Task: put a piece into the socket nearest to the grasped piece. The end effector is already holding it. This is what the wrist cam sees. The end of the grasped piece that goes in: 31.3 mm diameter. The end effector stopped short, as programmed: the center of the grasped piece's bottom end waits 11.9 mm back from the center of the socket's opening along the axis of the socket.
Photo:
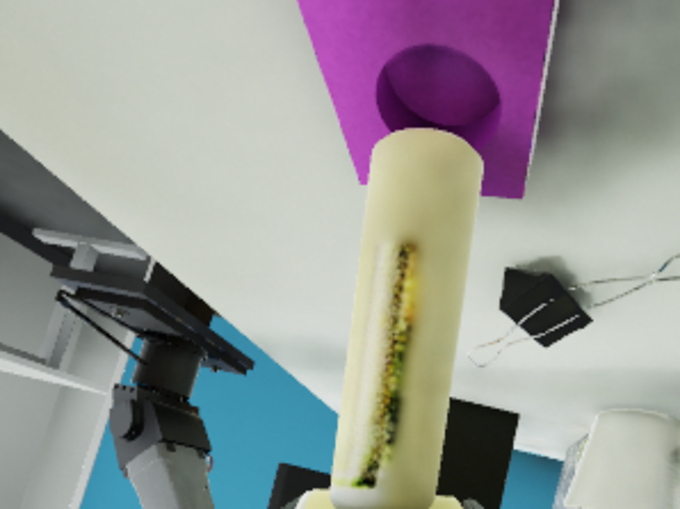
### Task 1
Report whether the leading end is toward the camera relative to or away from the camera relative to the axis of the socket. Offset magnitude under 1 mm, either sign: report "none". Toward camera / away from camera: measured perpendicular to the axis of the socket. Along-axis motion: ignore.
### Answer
Away
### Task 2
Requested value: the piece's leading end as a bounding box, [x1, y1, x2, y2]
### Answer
[374, 123, 478, 179]
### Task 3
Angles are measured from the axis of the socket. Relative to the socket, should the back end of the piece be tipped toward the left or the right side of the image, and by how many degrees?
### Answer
Toward the left side, 9 degrees
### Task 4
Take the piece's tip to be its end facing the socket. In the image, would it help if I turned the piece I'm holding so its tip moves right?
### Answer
Yes
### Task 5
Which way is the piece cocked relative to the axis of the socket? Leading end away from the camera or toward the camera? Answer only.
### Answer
Toward
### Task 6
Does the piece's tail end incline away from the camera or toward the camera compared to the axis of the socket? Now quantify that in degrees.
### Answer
Away, 12°
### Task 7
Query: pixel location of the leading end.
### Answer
(425, 154)
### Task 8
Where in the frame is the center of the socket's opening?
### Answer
(437, 109)
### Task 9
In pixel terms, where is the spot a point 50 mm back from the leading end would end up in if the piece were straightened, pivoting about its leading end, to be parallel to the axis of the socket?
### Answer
(383, 323)
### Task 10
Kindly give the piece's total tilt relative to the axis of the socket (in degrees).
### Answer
16°
